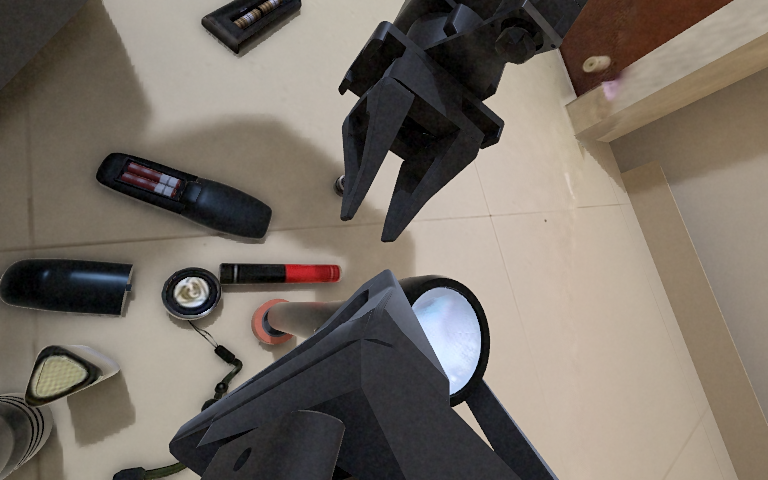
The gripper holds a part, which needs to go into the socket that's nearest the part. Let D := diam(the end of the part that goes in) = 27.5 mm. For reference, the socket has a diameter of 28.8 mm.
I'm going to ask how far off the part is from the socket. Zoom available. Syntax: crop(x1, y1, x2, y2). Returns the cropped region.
crop(230, 270, 330, 370)
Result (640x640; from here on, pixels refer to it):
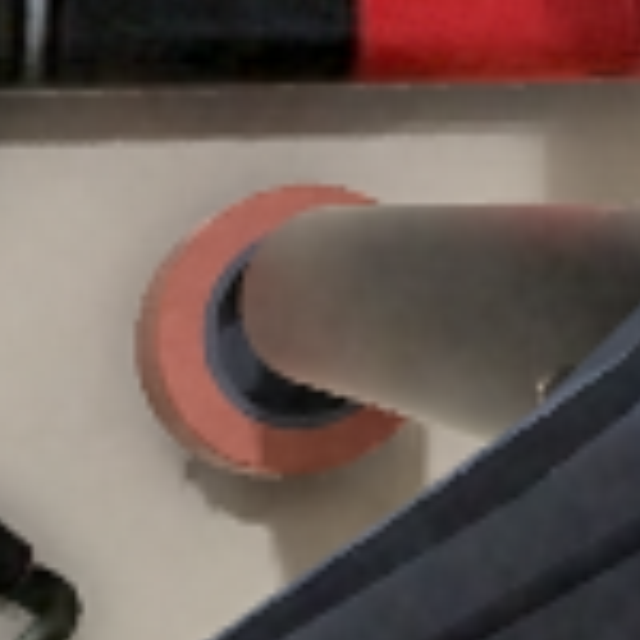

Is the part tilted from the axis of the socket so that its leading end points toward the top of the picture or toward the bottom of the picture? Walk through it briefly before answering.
Leading end at (330, 294)
50 mm back along its center line: (416, 307)
If it were straight, that would be at (427, 265)
The difference has a component of 41.7 px toward the bottom of the picture
At about 7.46 px/mm, that's 41.7 / 7.46 = 5.6 mm
Its back end leans asin(5.6 / 50) = 6° that way, so its leading end points toward the top of the picture
So: Up

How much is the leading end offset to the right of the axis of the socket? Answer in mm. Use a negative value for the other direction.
-1.5

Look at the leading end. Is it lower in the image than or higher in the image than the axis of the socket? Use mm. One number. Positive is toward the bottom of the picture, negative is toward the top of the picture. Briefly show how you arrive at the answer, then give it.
Leading end at (330, 294), socket at (306, 326)
Gap along the axis ≈ 19.5 mm
Pushed straight in, it lands at (299, 303)
Its miss has a component of 22.4 px toward the top of the picture
Scale that way ≈ 6.24 px/mm
Offset = 22.4 / 6.24 = 3.6 mm
So: -3.6
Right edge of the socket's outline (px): (393, 329)
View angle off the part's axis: 13°
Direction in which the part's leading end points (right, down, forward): [-0.51, 0.17, 0.85]
